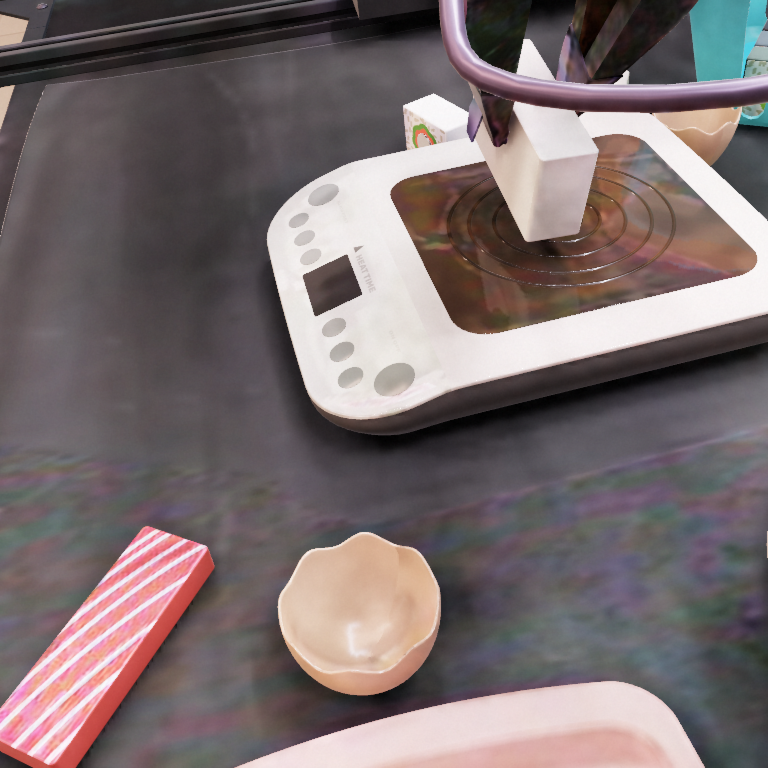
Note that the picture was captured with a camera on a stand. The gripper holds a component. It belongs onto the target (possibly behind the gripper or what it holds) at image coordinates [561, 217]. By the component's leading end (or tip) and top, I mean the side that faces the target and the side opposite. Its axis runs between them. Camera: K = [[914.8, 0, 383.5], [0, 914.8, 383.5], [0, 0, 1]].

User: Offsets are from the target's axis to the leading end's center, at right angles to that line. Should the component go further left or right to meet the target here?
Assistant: right

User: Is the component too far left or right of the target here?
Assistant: left

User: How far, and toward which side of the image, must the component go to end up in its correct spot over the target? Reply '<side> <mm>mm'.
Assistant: right 15.4mm

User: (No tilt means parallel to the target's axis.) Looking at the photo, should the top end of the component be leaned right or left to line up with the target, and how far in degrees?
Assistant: Left, 8°

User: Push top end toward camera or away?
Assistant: away

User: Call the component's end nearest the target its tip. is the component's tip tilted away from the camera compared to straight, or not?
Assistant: yes

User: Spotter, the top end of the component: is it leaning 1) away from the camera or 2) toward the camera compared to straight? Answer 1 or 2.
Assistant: 2
